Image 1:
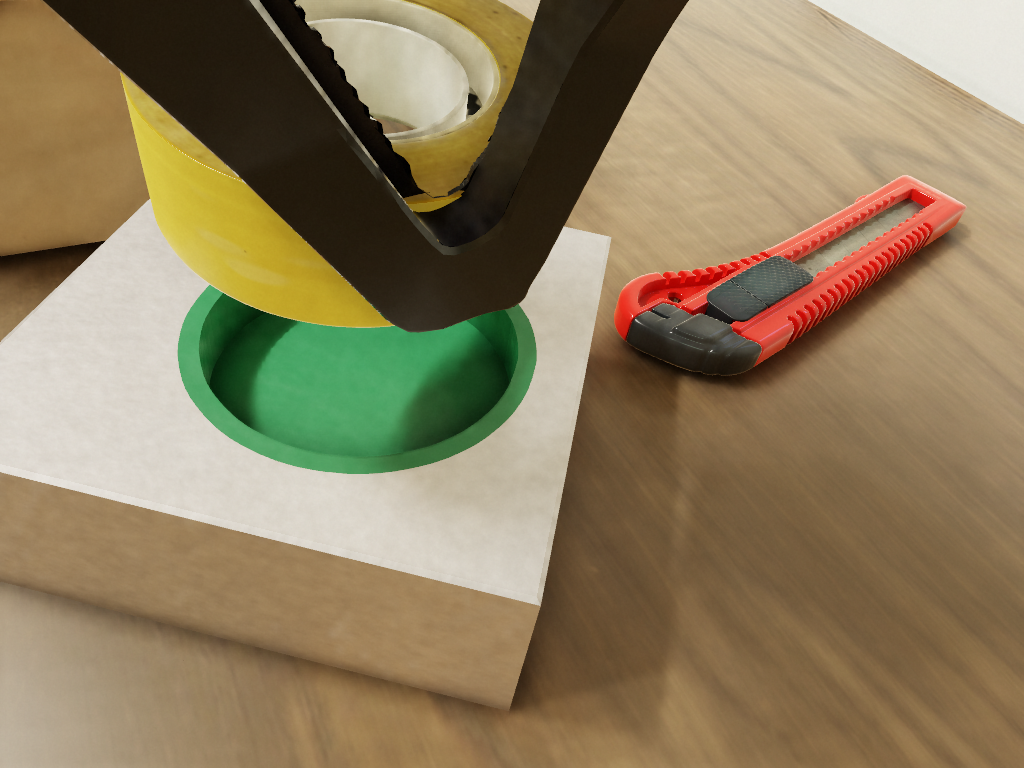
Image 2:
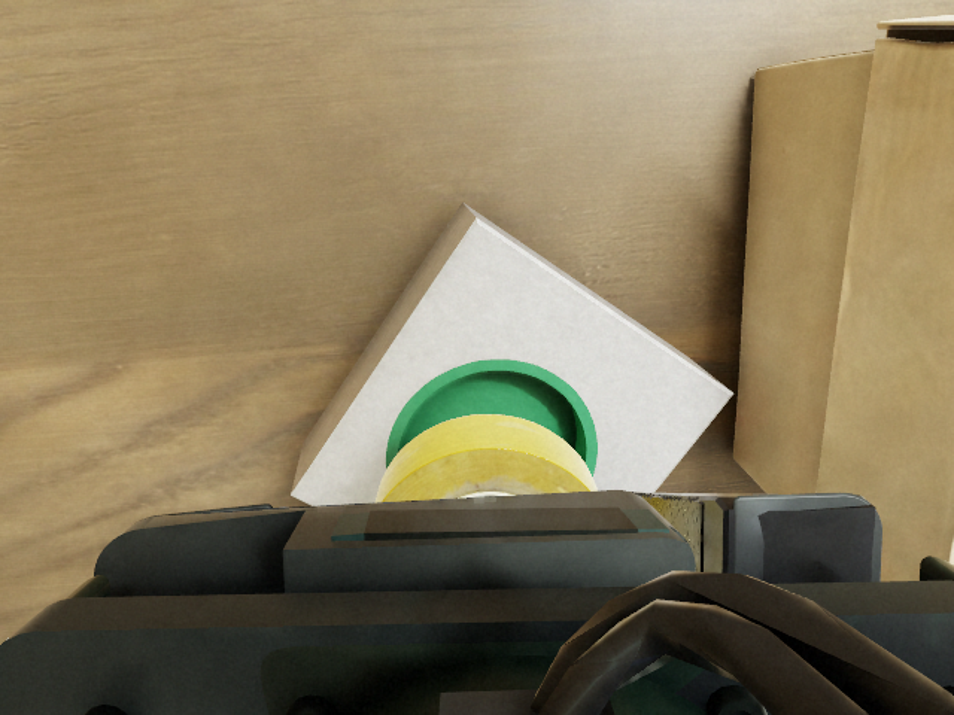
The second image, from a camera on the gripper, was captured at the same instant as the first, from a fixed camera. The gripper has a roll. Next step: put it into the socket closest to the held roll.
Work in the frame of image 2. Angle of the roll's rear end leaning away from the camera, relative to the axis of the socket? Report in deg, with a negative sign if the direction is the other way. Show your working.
Leading end at (487, 515)
10 mm back along its center line: (488, 538)
If it were straight, that would be at (493, 538)
The difference has a component of 1.7 px toward the camera
At about 3.68 px/mm, that's 1.7 / 3.68 = 0.5 mm
Its rear end leans asin(0.5 / 10) = 3° that way, so its leading end points away from the camera
Answer: -3

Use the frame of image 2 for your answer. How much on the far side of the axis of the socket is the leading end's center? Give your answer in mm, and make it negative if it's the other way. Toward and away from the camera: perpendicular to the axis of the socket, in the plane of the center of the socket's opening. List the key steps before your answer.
Image 2: leading end at (487, 515), socket at (493, 458)
Image 1: leading end at (359, 186), socket at (363, 335)
Let g be the gap along the axis, d the offset away from image 2's camera, and s the offset to the right in image 2
s ≈ -5.8 mm
In image 2 it looks 12.7 mm out along the axis: 0.48 g + 0.88 d + 0.03 s = 12.7
In image 1 it looks 21.1 mm out along the axis: 0.75 g + 0.34 d + 0.57 s = 21.1
Solving: g = 34.4 mm, d = -4.1 mm
Answer: -4.1

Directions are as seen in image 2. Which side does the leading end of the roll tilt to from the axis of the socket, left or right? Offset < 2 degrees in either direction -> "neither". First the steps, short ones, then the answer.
Leading end at (487, 515)
10 mm back along its center line: (488, 538)
If it were straight, that would be at (493, 538)
The difference has a component of 4.6 px left
At about 4.32 px/mm, that's 4.6 / 4.32 = 1.1 mm
Its rear end leans asin(1.1 / 10) = 6° that way, so its leading end points right
Answer: right
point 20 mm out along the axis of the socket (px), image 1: (363, 242)
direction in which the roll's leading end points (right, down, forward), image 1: [-0.16, 0.62, 0.77]
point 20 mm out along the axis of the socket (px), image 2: (504, 493)
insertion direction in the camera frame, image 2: [-0.13, -0.32, 0.94]
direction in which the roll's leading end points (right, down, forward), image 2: [-0.01, -0.31, 0.95]
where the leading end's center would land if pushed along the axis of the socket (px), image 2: (470, 452)
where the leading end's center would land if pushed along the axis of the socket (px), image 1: (360, 363)

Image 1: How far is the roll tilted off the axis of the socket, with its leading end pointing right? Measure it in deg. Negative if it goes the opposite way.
-1
